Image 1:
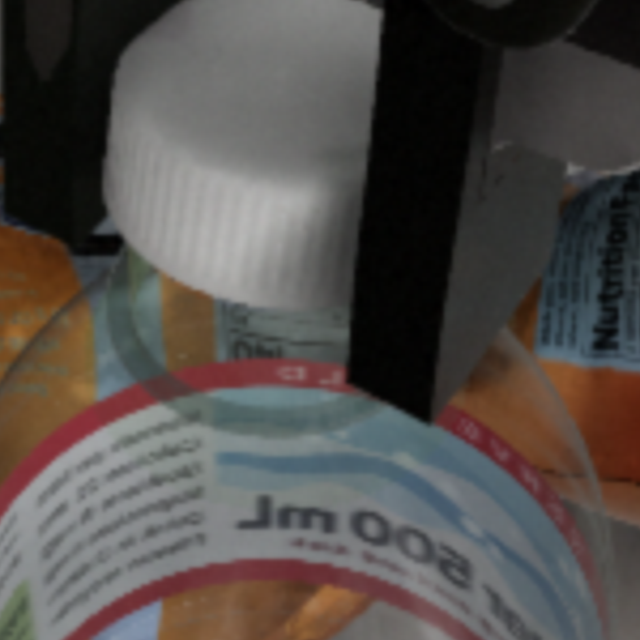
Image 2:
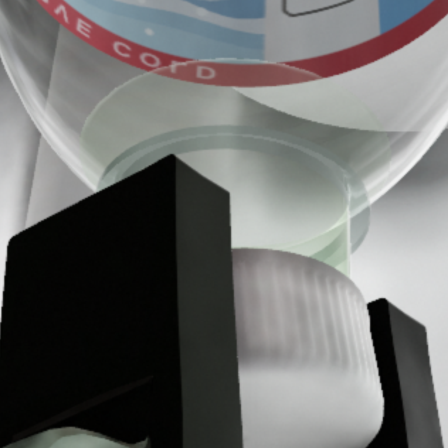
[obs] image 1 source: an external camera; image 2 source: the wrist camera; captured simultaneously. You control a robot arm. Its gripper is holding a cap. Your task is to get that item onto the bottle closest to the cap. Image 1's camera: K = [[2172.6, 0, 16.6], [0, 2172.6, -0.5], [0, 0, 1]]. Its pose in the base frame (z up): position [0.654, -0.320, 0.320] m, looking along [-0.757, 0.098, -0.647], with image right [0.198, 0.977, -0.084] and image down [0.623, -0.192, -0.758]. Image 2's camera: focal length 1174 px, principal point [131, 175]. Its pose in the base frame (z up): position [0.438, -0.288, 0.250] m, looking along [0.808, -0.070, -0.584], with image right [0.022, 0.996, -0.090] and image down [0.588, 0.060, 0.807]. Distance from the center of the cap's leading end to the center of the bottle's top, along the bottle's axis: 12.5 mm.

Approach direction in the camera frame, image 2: [0.09, -0.81, 0.58]
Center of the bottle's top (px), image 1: [274, 292]
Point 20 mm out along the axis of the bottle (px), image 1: [272, 118]
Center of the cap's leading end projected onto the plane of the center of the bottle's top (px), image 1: [275, 296]
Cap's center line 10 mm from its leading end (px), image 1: [288, 90]
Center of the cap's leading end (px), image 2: [224, 331]

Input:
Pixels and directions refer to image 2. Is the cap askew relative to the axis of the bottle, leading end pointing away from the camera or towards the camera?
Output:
Away

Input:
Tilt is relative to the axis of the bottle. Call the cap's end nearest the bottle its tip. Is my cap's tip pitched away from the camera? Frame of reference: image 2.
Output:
Yes.
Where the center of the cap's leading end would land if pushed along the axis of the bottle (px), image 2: [229, 223]
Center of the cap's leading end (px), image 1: [274, 190]
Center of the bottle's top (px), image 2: [230, 221]

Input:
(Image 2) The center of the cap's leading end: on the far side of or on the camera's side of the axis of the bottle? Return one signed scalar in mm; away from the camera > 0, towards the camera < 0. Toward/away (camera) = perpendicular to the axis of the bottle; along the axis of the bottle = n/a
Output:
0.4
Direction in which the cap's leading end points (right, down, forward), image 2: [-0.05, -0.77, 0.64]
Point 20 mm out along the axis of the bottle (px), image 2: [221, 402]
